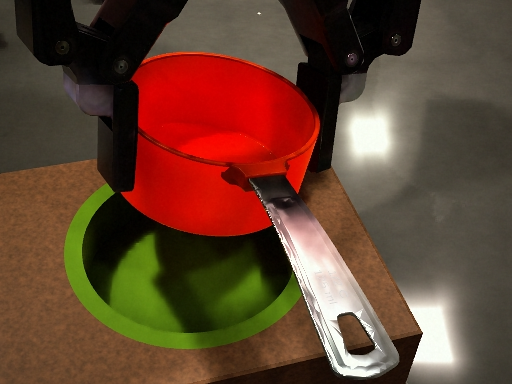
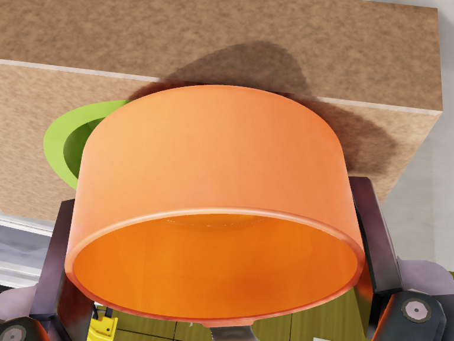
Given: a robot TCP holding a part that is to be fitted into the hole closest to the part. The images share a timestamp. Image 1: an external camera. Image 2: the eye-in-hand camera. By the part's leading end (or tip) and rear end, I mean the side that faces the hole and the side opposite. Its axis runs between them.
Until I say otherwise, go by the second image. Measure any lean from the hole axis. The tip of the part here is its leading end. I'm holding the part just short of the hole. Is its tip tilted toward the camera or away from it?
Away from the camera.
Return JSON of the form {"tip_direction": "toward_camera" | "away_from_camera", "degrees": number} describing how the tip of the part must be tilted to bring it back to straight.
{"tip_direction": "toward_camera", "degrees": 5.5}
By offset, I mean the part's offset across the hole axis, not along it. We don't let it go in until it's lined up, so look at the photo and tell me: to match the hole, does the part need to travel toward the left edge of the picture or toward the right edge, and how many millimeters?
Toward the left edge, 9.3 mm
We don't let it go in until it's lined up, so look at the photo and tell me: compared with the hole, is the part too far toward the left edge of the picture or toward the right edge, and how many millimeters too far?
Toward the right edge, 9.3 mm
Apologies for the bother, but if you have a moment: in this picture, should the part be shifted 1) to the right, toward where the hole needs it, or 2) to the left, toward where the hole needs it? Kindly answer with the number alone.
2
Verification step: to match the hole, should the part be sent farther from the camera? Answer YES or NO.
YES
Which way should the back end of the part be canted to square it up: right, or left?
It should be canted left.
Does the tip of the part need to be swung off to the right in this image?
Yes.
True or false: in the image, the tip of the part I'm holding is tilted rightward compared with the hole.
False
